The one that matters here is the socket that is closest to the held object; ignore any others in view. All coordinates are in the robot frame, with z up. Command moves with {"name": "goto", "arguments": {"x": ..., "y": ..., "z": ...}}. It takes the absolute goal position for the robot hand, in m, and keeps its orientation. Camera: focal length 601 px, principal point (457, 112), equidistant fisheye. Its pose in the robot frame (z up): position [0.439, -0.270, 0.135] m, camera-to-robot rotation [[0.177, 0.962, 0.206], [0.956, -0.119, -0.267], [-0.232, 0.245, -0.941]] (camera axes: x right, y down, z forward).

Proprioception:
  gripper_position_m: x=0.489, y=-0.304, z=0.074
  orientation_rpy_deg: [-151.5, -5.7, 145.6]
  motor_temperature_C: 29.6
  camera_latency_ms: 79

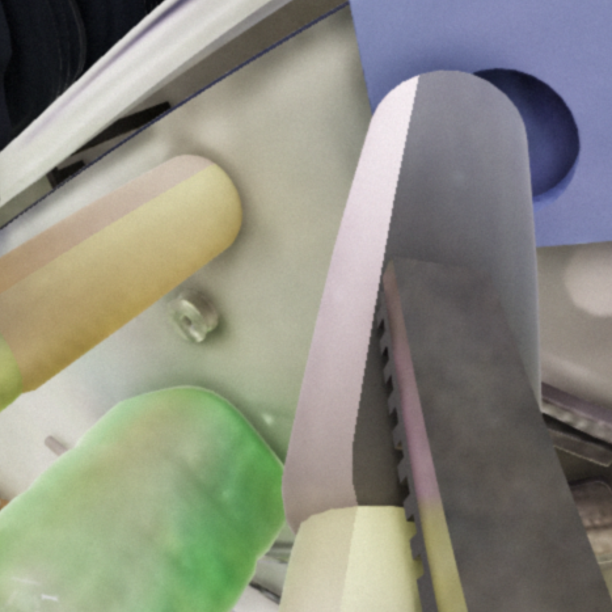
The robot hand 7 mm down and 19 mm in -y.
{"name": "goto", "arguments": {"x": 0.489, "y": -0.323, "z": 0.067}}

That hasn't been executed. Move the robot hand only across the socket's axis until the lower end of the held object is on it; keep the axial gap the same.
{"name": "goto", "arguments": {"x": 0.495, "y": -0.293, "z": 0.074}}
